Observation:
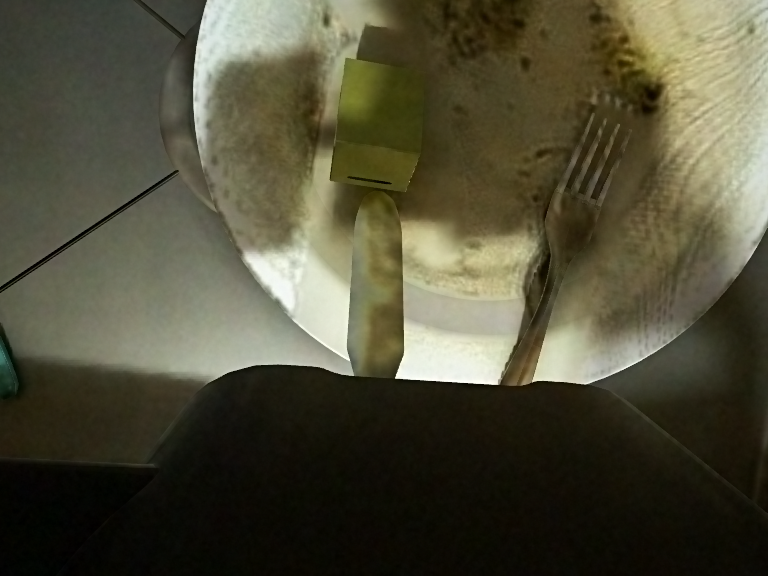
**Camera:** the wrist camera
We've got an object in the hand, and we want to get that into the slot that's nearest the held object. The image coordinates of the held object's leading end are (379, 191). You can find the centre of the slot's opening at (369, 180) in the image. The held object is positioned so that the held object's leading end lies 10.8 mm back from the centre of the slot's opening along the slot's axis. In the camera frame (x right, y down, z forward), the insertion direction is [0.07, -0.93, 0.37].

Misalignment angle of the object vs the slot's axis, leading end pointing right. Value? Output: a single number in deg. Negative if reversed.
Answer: -1
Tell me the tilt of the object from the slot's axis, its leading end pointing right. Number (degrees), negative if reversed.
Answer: -1
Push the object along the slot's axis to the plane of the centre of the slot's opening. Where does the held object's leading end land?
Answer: (381, 168)
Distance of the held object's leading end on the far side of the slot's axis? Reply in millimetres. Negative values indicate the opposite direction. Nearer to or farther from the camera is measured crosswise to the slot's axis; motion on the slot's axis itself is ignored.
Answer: -10
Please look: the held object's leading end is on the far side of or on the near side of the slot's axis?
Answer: Near side
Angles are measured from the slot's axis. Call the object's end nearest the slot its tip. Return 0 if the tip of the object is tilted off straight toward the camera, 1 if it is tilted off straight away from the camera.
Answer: 1
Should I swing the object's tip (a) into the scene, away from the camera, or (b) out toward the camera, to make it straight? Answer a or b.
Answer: b
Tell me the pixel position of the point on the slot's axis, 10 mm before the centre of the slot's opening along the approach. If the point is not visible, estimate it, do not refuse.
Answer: (367, 201)
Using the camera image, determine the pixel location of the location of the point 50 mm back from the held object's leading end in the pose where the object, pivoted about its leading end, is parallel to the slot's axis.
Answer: (369, 310)
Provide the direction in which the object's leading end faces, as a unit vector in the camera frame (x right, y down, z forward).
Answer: [0.02, -0.74, 0.67]
